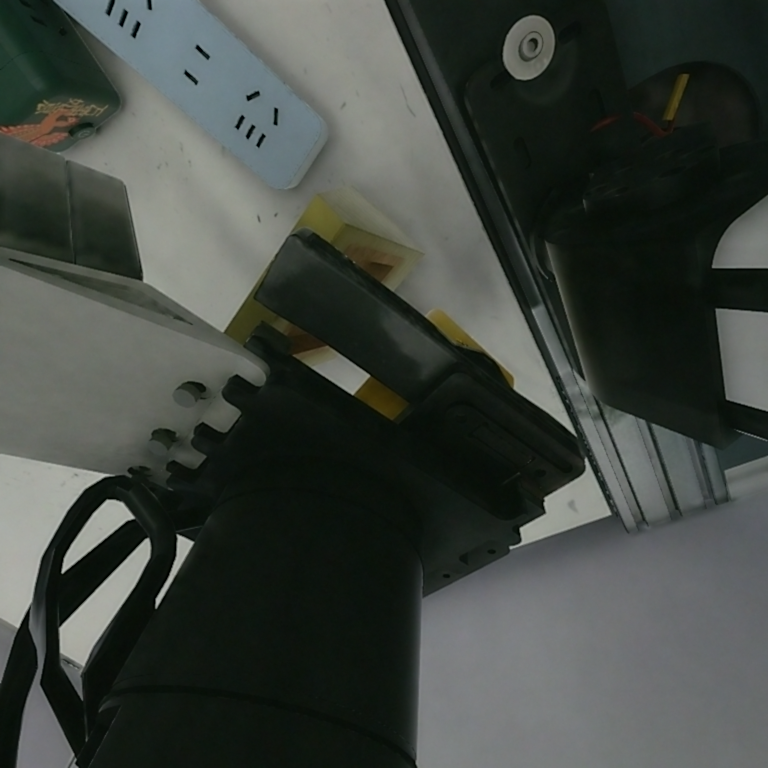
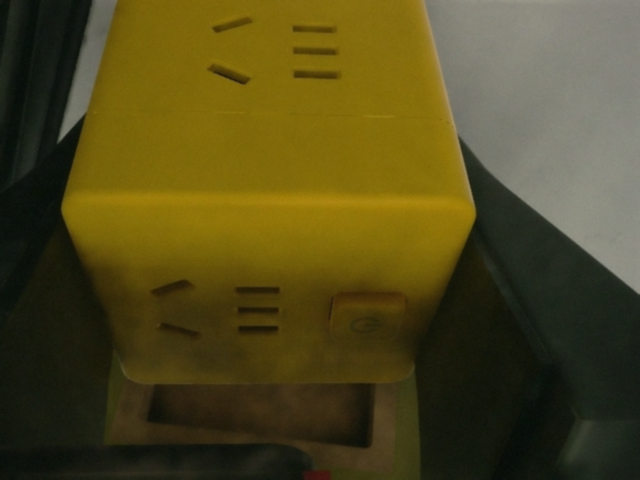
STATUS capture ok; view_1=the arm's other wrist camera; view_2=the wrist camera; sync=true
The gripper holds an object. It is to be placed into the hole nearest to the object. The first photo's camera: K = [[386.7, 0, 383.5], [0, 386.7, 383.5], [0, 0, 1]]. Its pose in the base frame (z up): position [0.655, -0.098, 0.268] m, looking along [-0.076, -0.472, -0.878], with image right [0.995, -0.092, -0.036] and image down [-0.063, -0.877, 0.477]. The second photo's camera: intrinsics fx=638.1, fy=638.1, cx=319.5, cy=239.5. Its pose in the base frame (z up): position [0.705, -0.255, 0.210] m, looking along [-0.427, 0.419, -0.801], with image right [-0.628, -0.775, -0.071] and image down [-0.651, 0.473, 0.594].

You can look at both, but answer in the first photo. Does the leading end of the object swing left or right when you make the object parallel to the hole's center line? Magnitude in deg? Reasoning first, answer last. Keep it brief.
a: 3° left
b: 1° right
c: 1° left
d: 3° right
Leading end at (384, 360)
10 mm back along its center line: (399, 374)
If it were straight, that would be at (398, 375)
The difference has a component of 1.3 px right
At about 2.01 px/mm, that's 1.3 / 2.01 = 0.6 mm
Its tail end leans asin(0.6 / 10) = 3° that way, so its leading end points left
=> d

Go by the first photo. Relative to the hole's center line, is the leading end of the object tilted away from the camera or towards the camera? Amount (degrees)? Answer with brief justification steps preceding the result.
If it were straight, the object would be seen about 83° from end-on
It's seen about 90° from end-on
Its tail end leans 90 - 83 = 7° away from the camera, so its leading end points towards the camera
=> 7° towards

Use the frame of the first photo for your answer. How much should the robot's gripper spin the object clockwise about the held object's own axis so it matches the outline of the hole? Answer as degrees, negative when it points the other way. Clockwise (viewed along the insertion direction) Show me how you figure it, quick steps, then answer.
Across its leading end, its midline runs from (352, 395) to (420, 320)
Matched to the hole, that would run from (350, 398) to (422, 318)
So it's rolled about 8° counterclockwise
=> +8

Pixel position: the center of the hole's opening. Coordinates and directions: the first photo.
(335, 310)

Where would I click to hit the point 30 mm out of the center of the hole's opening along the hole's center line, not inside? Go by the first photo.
(376, 352)

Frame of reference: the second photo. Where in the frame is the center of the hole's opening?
(270, 327)

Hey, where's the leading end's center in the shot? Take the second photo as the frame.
(271, 272)

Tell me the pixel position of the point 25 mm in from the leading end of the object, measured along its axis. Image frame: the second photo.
(272, 203)

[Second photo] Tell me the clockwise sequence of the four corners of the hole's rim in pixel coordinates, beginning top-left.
(185, 224), (383, 249), (371, 448), (137, 420)

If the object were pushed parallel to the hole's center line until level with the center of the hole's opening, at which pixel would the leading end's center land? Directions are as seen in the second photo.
(270, 328)

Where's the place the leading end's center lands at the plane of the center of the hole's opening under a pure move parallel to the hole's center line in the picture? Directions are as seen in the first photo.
(335, 310)
